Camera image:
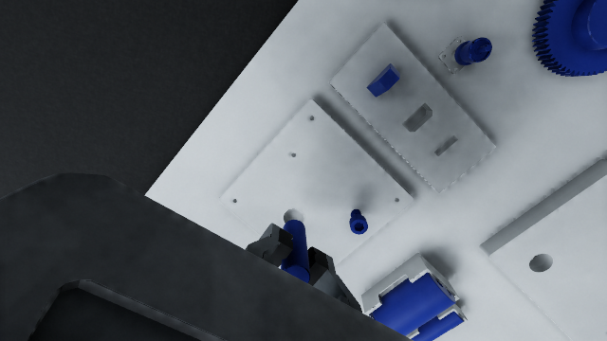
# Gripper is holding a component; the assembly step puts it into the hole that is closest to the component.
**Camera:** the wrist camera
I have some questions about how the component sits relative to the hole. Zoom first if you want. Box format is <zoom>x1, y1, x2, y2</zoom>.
<zoom>230, 190, 340, 300</zoom>
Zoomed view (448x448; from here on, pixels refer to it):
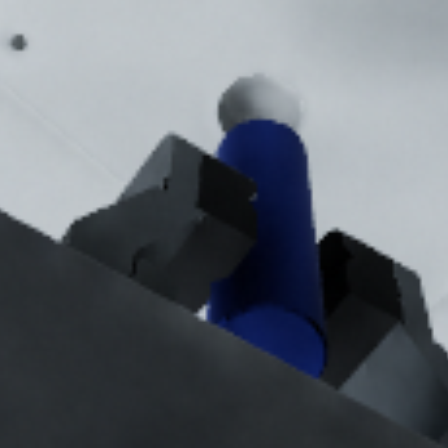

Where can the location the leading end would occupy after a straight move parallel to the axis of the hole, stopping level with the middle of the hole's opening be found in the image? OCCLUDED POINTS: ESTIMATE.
[274, 91]

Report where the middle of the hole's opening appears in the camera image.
[260, 114]

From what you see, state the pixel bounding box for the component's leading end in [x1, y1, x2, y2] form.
[215, 117, 307, 198]

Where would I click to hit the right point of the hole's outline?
[301, 122]

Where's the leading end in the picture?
[261, 158]

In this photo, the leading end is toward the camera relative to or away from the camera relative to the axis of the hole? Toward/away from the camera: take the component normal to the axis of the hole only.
Toward

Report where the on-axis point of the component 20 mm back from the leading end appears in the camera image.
[263, 225]

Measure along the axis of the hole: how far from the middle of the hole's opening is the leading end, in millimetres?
25.5 mm

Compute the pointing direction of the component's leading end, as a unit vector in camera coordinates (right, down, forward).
[-0.05, -0.30, 0.95]

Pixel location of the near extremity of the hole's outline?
[267, 76]

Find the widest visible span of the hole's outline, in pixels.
85 px

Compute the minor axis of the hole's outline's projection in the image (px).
74 px
